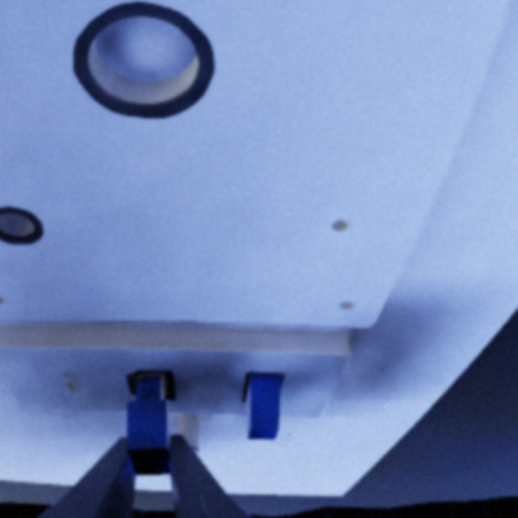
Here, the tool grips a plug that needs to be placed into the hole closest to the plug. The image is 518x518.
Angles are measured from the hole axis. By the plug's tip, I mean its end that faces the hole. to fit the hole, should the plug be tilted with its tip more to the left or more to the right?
right
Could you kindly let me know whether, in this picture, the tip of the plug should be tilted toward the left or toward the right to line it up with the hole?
The tip should be tilted toward the right.
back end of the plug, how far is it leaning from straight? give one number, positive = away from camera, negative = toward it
-7°
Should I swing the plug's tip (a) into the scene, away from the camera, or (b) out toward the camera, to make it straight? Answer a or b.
b
